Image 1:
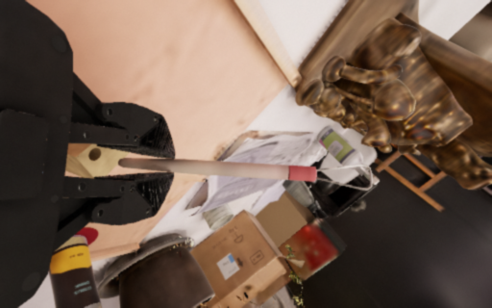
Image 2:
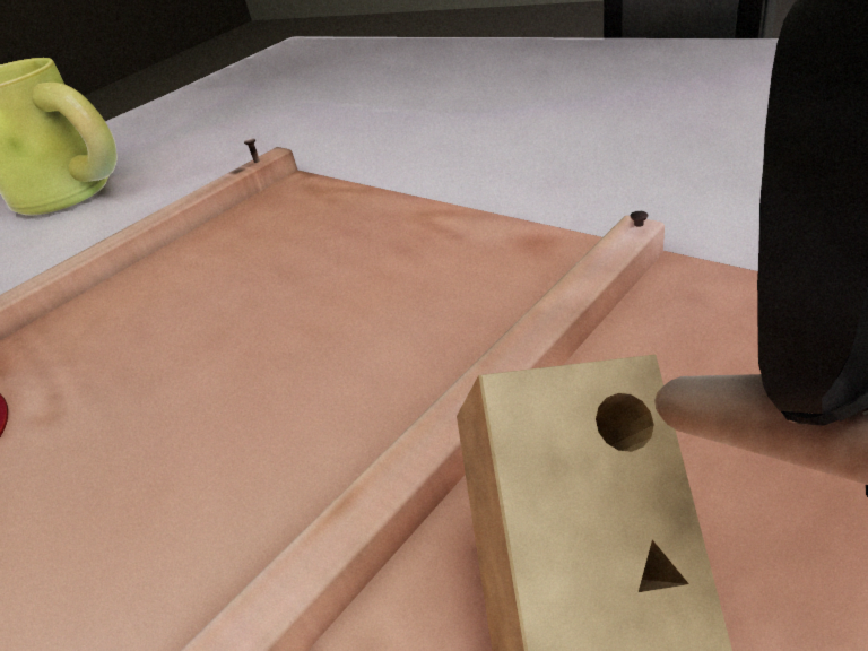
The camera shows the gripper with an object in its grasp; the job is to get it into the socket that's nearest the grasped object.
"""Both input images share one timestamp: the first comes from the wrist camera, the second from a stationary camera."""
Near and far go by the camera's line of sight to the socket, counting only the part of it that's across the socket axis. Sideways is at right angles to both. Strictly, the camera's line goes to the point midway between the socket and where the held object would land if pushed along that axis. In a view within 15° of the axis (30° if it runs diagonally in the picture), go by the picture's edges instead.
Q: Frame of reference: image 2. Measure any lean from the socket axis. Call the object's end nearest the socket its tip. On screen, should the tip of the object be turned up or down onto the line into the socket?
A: down
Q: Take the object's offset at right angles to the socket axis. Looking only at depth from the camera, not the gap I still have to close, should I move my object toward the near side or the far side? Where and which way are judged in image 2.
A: Toward the far side.
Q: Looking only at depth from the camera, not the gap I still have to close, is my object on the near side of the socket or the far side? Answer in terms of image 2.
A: It's on the near side.
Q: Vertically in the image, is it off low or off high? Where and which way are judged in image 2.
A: Low
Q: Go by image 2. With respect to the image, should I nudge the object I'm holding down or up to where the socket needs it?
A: up
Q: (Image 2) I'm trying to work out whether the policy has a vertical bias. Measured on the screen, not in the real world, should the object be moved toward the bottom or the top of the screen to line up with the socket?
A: Top
